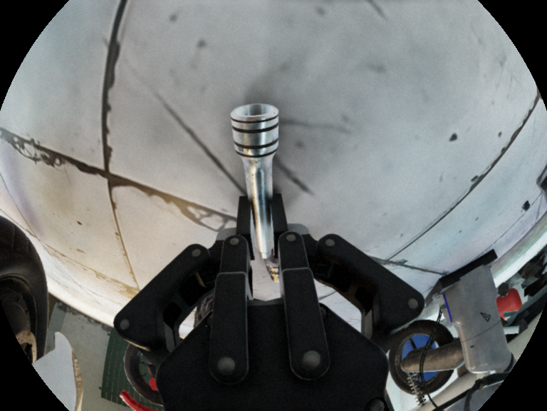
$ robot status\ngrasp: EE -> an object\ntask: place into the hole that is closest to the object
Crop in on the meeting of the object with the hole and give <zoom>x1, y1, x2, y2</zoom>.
<zoom>210, 200, 310, 300</zoom>
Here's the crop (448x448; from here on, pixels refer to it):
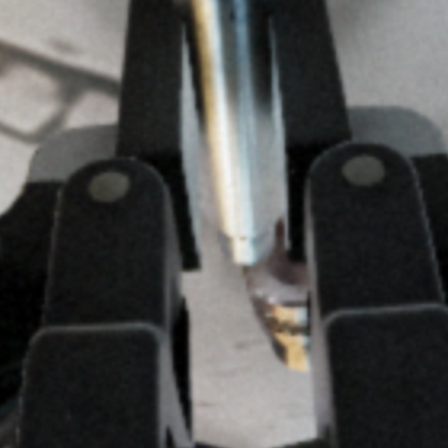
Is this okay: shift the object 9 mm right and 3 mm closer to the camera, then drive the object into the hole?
No. Swing the object's rear end 4.7 degrees left, pivoting on its leading end. Then make that move, and slide it straight in.
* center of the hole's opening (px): (296, 257)
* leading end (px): (247, 239)
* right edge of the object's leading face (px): (274, 235)
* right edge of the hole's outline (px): (327, 250)
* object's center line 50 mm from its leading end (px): (232, 68)
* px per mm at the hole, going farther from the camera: 4.3
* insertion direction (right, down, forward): [0.10, 0.70, 0.71]
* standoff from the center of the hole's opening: 5 mm
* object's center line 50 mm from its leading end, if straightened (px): (205, 69)
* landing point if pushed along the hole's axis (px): (250, 253)
